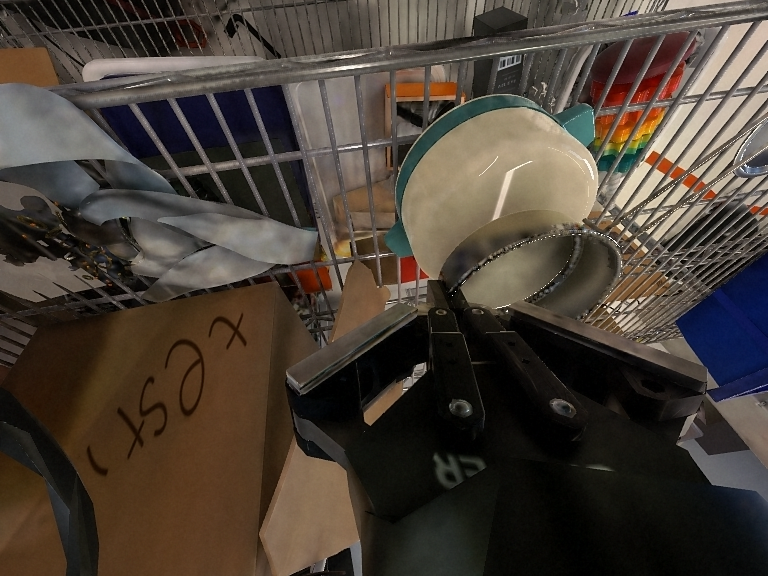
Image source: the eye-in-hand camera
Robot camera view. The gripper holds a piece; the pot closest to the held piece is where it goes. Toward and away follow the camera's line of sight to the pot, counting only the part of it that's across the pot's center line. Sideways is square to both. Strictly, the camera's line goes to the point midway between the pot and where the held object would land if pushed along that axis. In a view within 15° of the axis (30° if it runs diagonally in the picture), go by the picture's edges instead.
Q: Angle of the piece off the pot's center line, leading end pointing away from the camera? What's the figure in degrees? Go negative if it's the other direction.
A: 5.1
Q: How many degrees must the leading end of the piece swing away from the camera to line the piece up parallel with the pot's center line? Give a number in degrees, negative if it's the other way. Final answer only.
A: -5.1
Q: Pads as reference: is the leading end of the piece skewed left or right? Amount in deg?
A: Left, 7.9 deg
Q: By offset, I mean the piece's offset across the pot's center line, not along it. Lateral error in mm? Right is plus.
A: -9.5 mm
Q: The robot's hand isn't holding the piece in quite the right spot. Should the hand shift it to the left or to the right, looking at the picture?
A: It should shift it to the right.
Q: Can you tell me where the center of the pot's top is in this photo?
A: [505, 238]
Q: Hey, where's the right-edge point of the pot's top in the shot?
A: [593, 187]
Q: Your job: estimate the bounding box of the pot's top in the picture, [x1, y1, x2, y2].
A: [425, 159, 593, 288]
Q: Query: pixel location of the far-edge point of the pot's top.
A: [526, 274]
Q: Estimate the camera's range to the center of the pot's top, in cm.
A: 20.6 cm
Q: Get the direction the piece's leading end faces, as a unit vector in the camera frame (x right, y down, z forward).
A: [-0.13, -0.73, 0.67]
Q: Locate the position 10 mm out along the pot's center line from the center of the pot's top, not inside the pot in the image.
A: [512, 248]
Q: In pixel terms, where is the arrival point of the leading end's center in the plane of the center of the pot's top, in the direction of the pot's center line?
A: [492, 246]
